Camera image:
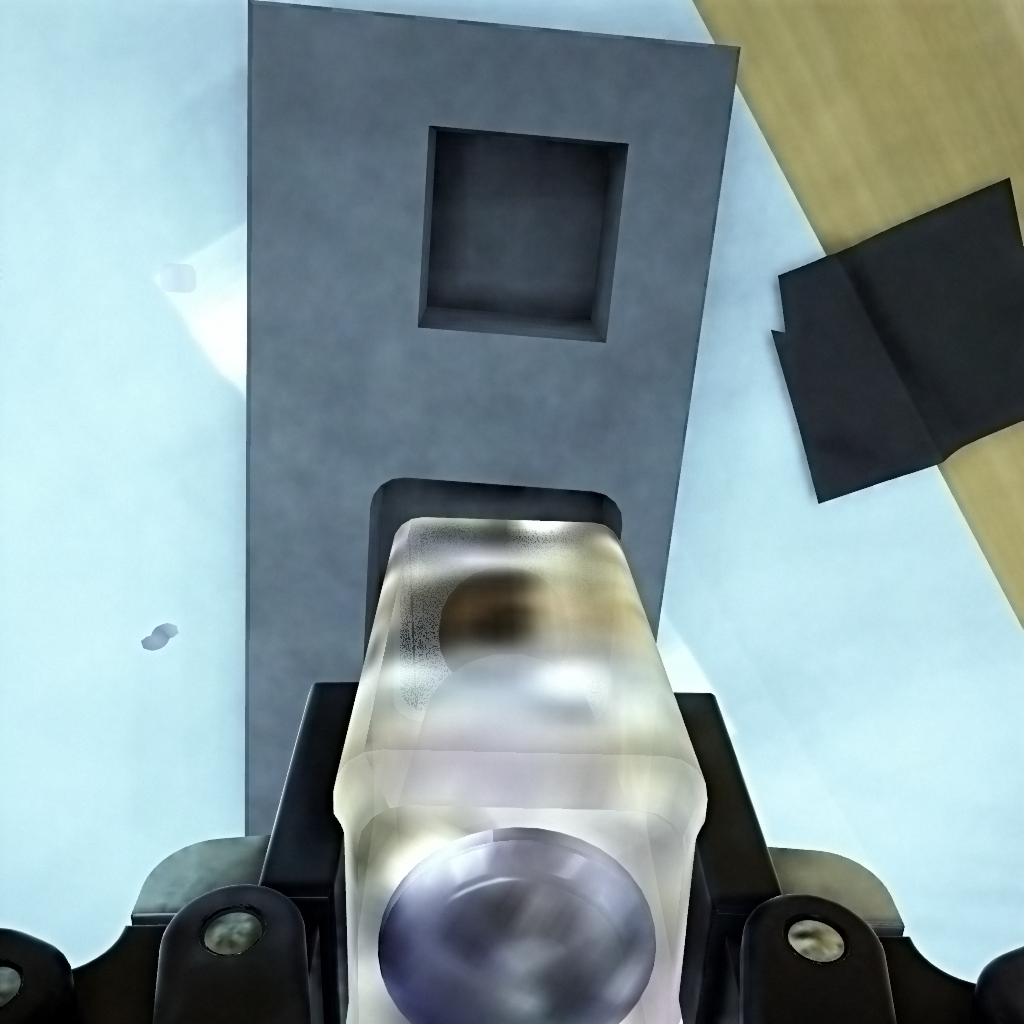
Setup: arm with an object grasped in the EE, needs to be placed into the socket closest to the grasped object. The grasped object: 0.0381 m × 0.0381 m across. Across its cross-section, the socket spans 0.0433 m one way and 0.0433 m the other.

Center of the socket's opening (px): [489, 601]
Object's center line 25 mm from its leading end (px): [506, 692]
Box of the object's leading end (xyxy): [392, 514, 622, 722]
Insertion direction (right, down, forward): [-0.02, -0.32, 0.95]
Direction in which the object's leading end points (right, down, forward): [-0.02, -0.32, 0.95]
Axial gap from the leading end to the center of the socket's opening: 5 mm
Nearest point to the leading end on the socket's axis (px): [489, 613]
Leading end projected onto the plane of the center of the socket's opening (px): [503, 611]
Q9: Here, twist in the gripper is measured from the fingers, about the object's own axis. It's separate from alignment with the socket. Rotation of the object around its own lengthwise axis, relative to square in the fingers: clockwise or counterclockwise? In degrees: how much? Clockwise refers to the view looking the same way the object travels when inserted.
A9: 1° clockwise
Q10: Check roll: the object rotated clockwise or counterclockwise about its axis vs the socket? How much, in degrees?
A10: 2° counterclockwise
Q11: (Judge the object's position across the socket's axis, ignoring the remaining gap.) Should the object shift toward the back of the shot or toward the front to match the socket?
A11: Toward the front
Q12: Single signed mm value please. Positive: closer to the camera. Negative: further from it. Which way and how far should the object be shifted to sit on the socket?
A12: 2
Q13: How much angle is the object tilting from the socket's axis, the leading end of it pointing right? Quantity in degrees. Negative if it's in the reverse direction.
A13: 0
